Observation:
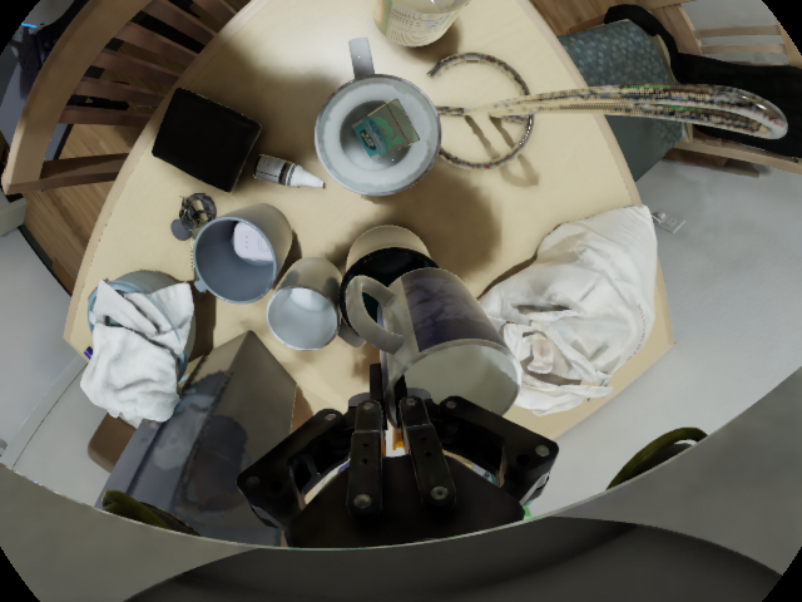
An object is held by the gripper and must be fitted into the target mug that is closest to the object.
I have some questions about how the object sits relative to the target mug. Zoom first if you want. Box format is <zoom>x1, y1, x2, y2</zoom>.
<zoom>210, 150, 540, 480</zoom>
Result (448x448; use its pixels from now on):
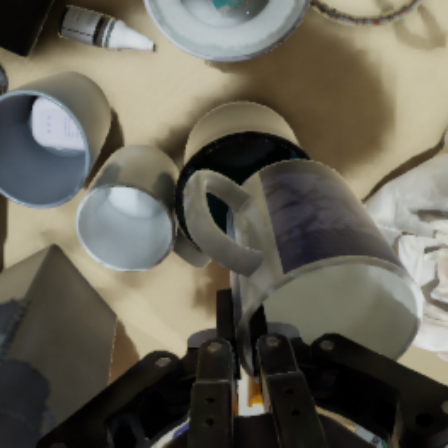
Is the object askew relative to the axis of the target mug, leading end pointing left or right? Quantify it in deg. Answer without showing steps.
1 degree left
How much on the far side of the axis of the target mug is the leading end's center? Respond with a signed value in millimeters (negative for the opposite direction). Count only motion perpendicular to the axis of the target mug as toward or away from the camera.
-12.9
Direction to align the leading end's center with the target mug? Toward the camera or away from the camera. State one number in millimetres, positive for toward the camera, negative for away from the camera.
-12.9
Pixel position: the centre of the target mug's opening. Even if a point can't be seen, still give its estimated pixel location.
(249, 204)
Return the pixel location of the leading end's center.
(292, 220)
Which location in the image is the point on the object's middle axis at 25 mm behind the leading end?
(301, 244)
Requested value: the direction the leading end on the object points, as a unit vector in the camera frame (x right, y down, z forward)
[-0.11, -0.47, 0.88]
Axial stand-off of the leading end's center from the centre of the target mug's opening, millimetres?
53.2 mm
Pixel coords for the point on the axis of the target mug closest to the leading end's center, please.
(256, 247)
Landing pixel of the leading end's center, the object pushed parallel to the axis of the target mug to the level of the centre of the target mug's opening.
(279, 180)
